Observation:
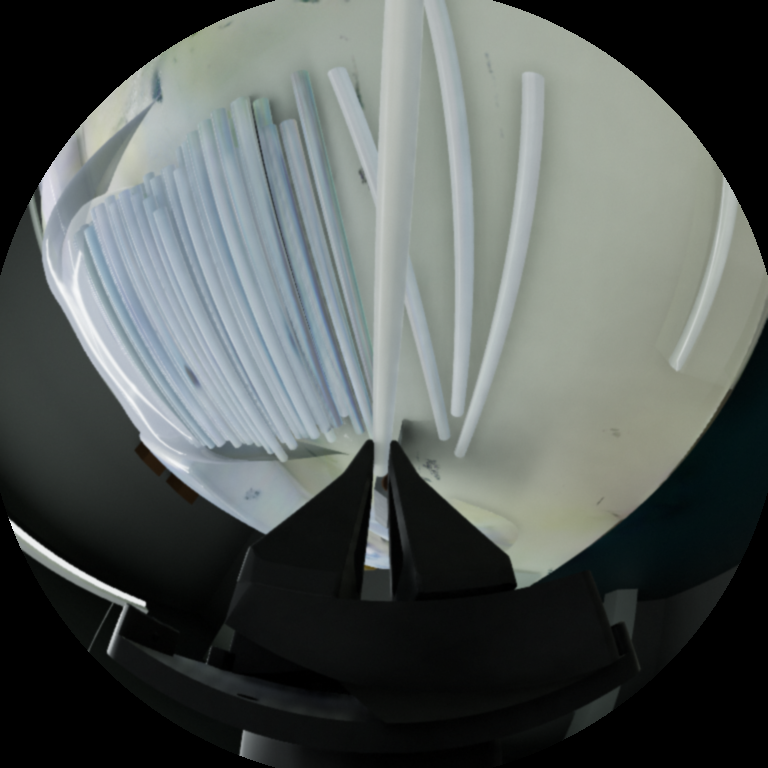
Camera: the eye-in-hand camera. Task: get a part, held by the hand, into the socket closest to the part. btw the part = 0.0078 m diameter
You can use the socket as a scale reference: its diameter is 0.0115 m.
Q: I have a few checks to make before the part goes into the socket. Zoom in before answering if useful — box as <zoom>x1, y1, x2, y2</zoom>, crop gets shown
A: <zoom>310, 430, 410, 530</zoom>
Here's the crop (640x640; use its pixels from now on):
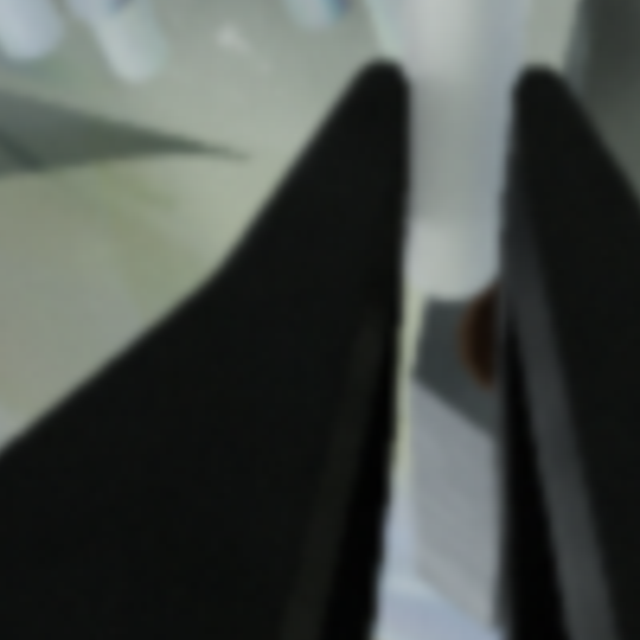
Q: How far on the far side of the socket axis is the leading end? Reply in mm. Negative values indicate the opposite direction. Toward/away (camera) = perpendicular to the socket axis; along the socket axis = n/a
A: -5.9
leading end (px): (450, 257)
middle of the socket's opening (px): (528, 338)
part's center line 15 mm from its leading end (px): (456, 157)
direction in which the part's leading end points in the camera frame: [-0.04, 0.71, 0.70]
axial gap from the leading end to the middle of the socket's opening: 26.2 mm
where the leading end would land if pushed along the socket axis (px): (448, 392)
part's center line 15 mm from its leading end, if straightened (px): (452, 156)
